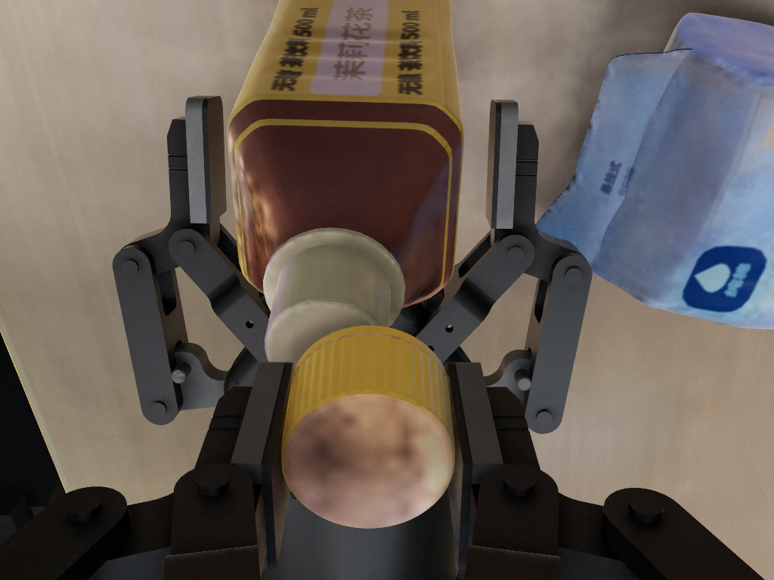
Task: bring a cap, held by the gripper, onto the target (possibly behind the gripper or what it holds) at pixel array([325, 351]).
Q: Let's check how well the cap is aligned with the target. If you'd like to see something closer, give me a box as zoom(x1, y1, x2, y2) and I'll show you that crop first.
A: zoom(230, 220, 560, 550)
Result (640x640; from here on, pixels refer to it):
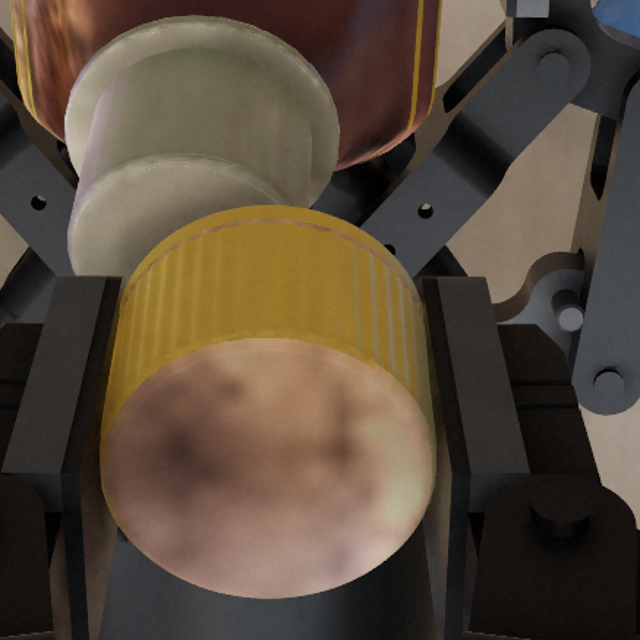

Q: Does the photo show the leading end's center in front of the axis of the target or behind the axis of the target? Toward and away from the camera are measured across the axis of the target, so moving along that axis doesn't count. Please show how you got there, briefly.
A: Leading end at x=271, y=337, target at x=186, y=255
Gap along the axis ≈ 8.0 mm
Pushed straight on, it lands at x=274, y=287
Its miss has a component of 22.9 px away from the viewer
Scale that way ≈ 7.19 px/mm
Offset = 22.9 / 7.19 = 3.2 mm
So: behind

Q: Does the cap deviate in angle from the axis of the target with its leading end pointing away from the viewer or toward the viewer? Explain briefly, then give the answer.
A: Leading end at x=271, y=337
20 mm back along its center line: x=267, y=461
If it were straight, that would be at x=261, y=481
The difference has a component of 19.6 px toward the viewer
At about 7.5 px/mm, that's 19.6 / 7.5 = 2.6 mm
Its tail end leans asin(2.6 / 20) = 7° that way, so its leading end points away from the viewer
So: away

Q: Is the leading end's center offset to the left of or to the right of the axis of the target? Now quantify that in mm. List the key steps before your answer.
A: Leading end at x=271, y=337, target at x=186, y=255
Gap along the axis ≈ 8.0 mm
Pushed straight on, it lands at x=274, y=287
Its miss has a component of 91.1 px to the right
Scale that way ≈ 9.39 px/mm
Offset = 91.1 / 9.39 = 9.7 mm
So: right, 9.7 mm

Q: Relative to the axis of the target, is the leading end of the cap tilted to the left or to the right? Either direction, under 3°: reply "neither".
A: neither

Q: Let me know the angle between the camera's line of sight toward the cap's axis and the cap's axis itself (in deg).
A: 35°

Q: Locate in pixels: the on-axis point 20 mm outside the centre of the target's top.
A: x=168, y=387

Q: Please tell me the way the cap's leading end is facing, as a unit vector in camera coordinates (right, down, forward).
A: [0.00, -0.47, 0.88]
